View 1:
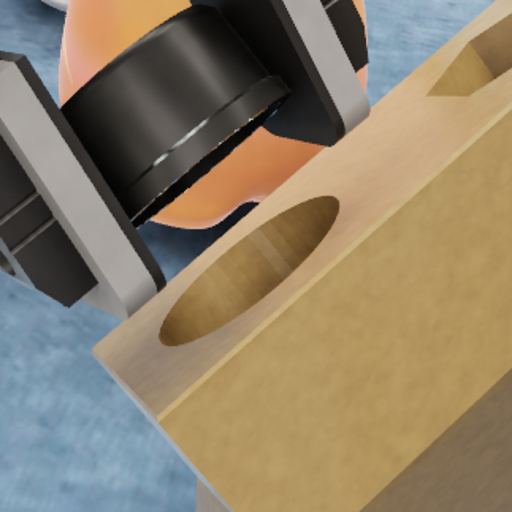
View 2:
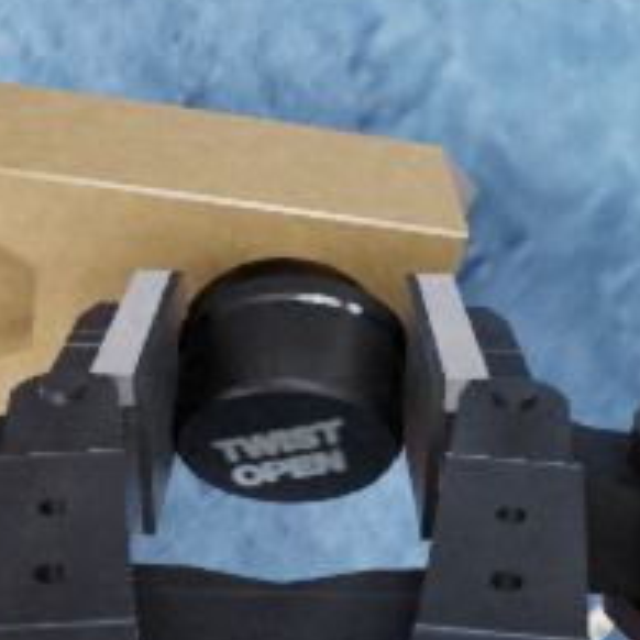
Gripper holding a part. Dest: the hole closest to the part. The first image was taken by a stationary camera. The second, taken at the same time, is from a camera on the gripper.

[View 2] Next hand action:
Tilt the part's back end 4.1° to the right and 14.1° nearer to the camera, pivoting on its leading end. Shift the part 1.6 mm to the left and 13.7 mm further from the camera. Then push it straight in.
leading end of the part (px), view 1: x=200, y=169
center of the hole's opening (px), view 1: x=248, y=268
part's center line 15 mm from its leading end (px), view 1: x=129, y=86
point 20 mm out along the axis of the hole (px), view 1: x=164, y=165
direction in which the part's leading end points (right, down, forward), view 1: [0.65, 0.76, -0.04]
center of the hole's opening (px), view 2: x=282, y=341
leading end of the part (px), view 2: x=293, y=349
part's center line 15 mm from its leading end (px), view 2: x=290, y=439
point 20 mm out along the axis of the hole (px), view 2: x=286, y=425
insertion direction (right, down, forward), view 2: [-0.03, -0.55, 0.83]
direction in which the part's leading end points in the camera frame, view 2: [0.03, -0.74, 0.67]
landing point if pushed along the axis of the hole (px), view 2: x=288, y=273
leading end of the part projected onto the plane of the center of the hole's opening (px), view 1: x=283, y=272
